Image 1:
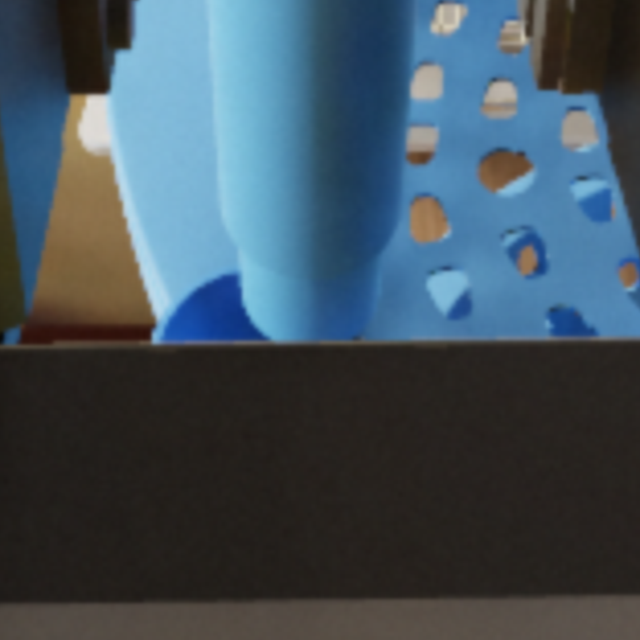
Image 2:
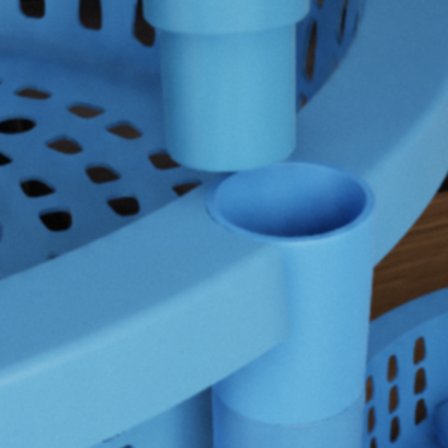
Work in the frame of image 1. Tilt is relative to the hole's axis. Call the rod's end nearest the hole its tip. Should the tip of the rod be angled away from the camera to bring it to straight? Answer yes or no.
no

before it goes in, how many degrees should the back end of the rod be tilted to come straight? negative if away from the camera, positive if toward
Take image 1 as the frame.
-4°

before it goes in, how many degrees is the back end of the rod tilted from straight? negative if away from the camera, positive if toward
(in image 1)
+4°

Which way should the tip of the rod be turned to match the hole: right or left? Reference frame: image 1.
Right

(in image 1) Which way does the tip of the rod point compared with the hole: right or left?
Left

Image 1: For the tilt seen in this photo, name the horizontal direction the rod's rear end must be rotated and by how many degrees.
Left, 7°

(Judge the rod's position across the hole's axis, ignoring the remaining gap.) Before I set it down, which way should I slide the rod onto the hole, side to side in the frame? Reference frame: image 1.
Left

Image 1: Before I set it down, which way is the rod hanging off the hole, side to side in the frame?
Right

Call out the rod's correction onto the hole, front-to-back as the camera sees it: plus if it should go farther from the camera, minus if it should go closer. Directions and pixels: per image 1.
-1.9 mm

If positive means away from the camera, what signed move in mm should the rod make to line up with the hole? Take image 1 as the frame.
-1.9 mm

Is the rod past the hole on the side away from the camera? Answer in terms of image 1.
Yes
